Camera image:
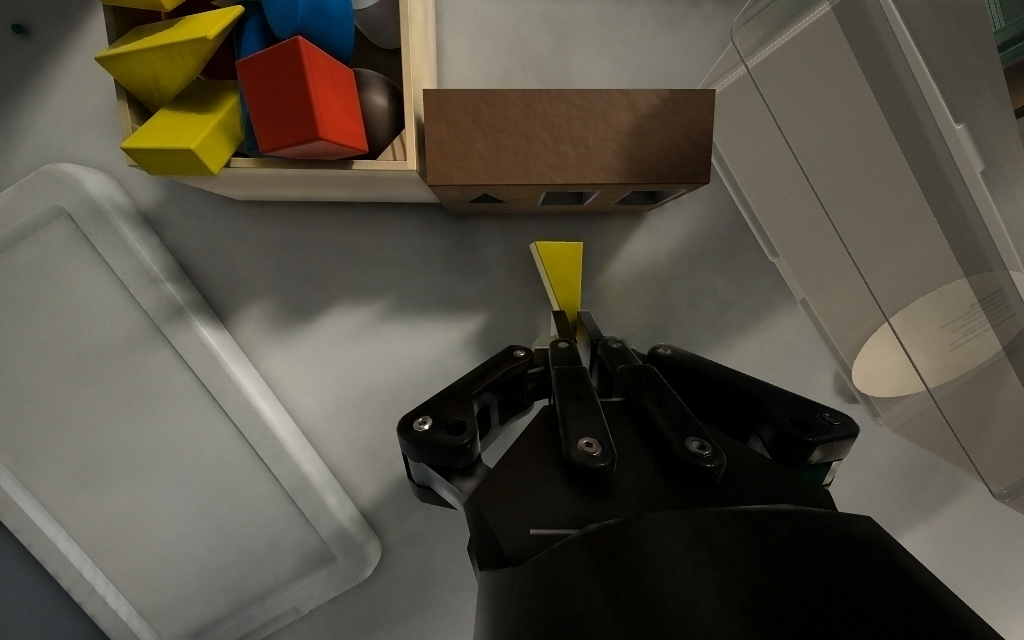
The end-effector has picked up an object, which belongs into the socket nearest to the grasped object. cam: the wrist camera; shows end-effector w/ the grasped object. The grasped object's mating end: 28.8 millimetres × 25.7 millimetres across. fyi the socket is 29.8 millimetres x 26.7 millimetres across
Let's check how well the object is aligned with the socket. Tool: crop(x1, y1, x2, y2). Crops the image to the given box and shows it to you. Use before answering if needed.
crop(460, 170, 650, 360)
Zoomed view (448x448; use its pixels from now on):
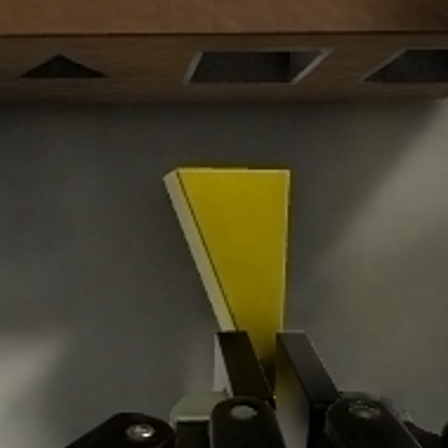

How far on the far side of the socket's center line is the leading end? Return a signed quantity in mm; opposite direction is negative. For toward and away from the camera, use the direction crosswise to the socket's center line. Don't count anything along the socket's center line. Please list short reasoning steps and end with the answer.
Leading end at (221, 173), socket at (250, 68)
Gap along the axis ≈ 24.9 mm
Pushed straight in, it lands at (221, 64)
Its miss has a component of 6.1 px closer to the camera
Scale that way ≈ 1.09 px/mm
Offset = 6.1 / 1.09 = 5.6 mm
Answer: -5.6

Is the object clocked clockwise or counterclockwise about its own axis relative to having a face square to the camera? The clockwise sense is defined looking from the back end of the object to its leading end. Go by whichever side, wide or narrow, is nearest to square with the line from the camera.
Clockwise

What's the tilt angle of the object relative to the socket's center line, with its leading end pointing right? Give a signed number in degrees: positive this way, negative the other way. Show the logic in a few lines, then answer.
Leading end at (221, 173)
30 mm back along its center line: (217, 298)
If it were straight, that would be at (221, 299)
The difference has a component of 4.5 px left
At about 4.12 px/mm, that's 4.5 / 4.12 = 1.1 mm
Its back end leans asin(1.1 / 30) = 2° that way, so its leading end points right
Answer: 2

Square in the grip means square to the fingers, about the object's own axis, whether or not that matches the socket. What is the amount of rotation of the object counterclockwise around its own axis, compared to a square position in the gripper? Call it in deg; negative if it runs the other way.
-3

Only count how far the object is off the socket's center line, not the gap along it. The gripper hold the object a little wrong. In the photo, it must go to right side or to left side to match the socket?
Right side

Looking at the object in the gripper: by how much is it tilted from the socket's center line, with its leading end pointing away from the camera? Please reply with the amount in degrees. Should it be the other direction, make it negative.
-2

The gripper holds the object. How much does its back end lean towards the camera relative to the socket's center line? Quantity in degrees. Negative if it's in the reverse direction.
-2
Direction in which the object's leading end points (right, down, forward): [0.01, -0.98, -0.18]
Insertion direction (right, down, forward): [-0.02, -0.99, -0.13]
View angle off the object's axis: 86°
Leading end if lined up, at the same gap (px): (250, 174)
